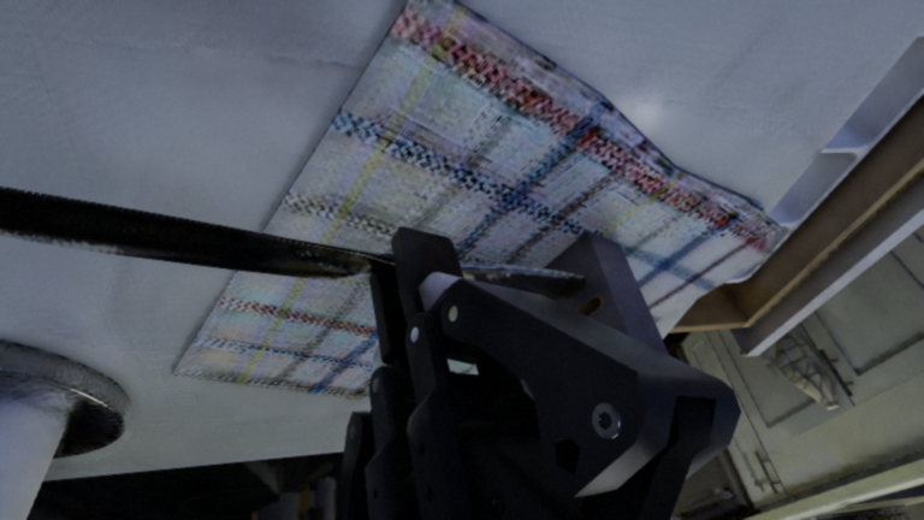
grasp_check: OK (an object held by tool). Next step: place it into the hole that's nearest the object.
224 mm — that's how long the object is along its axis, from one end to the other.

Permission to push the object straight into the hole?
Not yet. Swing the object's rear end 7° up in the image and 8° away from the camera, pivoting on its leading end. Shift the object 9.2 mm down in the image and 6.2 mm towards the camera. Then slide it straight in.
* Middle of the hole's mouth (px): [584, 311]
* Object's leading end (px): [578, 289]
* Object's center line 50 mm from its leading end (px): [504, 278]
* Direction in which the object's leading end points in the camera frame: [0.78, 0.13, 0.62]
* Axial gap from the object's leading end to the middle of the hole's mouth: 1.9 mm
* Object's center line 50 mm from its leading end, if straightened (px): [497, 261]
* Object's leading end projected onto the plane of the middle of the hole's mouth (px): [581, 290]
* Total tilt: 11°
